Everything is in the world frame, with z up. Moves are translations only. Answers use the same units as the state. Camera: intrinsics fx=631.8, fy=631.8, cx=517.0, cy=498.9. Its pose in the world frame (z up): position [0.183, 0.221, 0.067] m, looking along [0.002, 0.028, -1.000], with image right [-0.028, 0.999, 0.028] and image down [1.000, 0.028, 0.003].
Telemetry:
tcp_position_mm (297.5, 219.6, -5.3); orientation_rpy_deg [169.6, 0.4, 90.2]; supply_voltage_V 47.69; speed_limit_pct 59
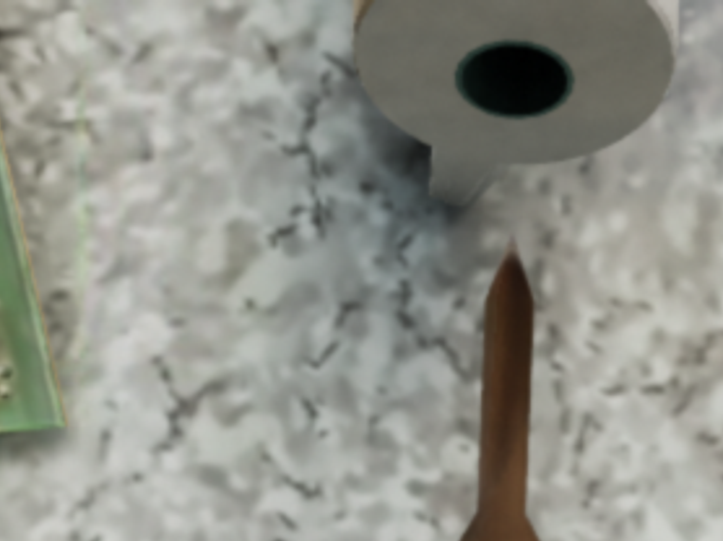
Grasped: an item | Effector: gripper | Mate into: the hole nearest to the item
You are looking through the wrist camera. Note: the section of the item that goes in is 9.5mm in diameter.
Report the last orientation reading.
[169.6, 0.4, 90.2]

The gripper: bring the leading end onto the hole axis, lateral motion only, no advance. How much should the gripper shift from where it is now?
(0.0, -0.2, -6.0)
